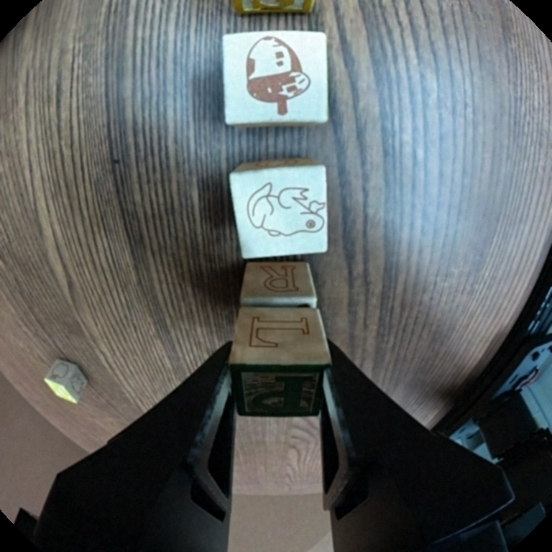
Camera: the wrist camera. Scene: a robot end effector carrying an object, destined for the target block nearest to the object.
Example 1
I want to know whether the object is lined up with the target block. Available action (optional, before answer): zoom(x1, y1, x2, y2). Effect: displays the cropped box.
zoom(180, 240, 380, 440)
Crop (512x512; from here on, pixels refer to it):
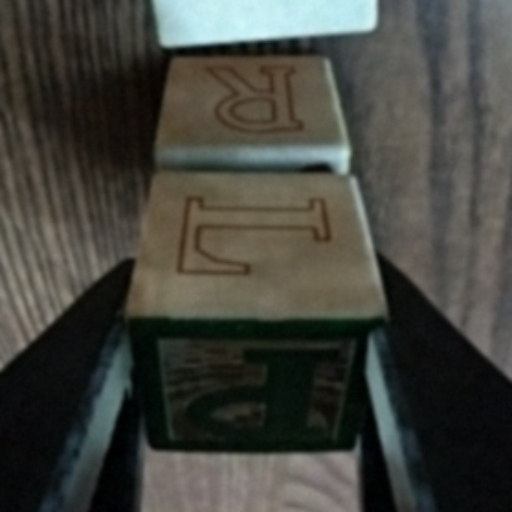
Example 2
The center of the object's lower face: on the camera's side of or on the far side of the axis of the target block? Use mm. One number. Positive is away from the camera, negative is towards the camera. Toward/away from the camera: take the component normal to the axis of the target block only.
1.8
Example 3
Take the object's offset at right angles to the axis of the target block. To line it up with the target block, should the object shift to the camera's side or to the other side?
the camera's side
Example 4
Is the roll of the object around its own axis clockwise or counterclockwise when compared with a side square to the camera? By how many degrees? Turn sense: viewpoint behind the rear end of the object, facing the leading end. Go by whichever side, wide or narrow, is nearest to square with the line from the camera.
clockwise, 2 degrees
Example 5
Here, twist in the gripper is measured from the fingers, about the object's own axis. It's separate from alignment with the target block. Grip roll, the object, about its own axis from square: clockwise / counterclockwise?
clockwise
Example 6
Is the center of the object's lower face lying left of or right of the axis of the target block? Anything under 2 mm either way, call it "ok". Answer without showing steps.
ok
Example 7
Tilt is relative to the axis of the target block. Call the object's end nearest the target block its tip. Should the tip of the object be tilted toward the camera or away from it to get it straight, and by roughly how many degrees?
Toward the camera, 5°
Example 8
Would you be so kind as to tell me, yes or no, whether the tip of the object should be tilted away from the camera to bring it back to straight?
No
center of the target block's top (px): (251, 224)
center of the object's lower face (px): (252, 246)
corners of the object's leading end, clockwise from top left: (153, 167), (355, 169), (336, 310), (165, 309)
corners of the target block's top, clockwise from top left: (150, 151), (352, 149), (335, 283), (167, 284)
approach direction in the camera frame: [0.00, -0.53, 0.85]
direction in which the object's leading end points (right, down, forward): [0.00, -0.45, 0.89]
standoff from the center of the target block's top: 3.2 mm
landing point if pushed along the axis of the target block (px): (252, 232)
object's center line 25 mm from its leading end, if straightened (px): (254, 379)
